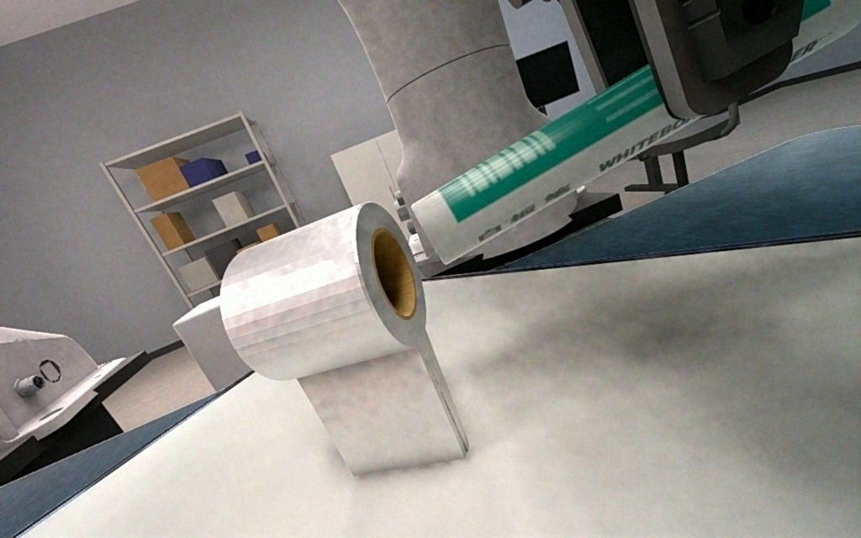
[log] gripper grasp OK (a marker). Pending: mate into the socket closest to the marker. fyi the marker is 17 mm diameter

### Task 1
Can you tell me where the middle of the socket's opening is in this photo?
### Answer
(396, 273)

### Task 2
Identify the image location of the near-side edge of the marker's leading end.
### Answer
(425, 233)

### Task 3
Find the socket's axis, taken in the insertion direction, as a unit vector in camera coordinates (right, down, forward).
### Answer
[-0.92, 0.29, 0.27]

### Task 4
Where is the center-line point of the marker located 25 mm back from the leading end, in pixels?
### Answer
(517, 183)

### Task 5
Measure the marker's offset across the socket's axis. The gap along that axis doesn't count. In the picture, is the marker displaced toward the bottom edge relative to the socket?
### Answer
No

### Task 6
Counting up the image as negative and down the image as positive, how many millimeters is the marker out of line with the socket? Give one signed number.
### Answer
-6.0 mm

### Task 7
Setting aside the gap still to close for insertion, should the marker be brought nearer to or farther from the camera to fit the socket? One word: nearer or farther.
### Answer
nearer

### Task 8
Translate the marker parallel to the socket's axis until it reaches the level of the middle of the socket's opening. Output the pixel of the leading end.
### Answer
(402, 244)

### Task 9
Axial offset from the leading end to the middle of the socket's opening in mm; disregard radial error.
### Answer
7.1 mm

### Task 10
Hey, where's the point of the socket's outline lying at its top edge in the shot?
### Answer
(381, 231)

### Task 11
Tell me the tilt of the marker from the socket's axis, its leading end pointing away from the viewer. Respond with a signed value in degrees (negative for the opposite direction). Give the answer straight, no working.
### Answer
-12

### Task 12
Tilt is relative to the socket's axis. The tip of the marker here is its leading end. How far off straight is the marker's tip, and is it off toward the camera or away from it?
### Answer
12°, toward the camera
